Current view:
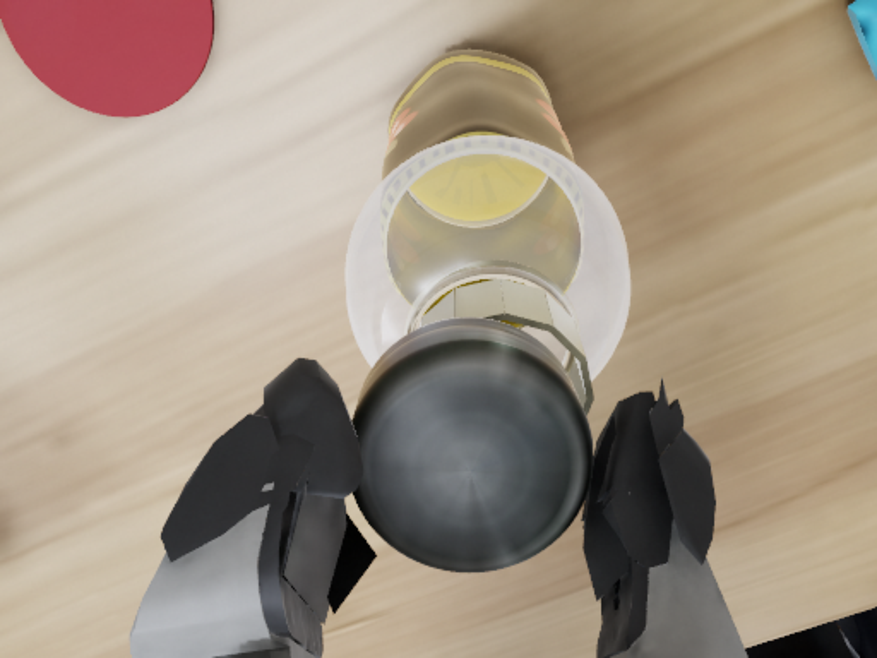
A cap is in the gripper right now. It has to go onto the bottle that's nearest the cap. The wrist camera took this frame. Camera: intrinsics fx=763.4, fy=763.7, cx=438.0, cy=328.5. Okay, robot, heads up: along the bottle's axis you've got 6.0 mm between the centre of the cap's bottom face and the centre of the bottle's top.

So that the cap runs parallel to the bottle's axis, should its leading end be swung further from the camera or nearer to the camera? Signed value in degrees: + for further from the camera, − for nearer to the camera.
-12
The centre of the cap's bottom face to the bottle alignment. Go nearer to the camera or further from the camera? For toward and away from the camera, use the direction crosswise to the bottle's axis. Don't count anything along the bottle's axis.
Nearer
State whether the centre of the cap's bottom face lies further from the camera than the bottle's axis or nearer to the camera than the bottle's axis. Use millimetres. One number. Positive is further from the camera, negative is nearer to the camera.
2
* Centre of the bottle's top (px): [500, 397]
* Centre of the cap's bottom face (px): [467, 424]
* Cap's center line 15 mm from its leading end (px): [469, 458]
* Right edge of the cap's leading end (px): [579, 417]
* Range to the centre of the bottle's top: 14.7 cm
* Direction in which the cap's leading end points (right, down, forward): [0.01, -0.26, 0.97]
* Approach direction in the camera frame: [0.02, -0.46, 0.89]
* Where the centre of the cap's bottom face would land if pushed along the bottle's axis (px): [467, 406]
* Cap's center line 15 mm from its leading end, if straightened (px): [469, 475]
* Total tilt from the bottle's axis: 12 deg
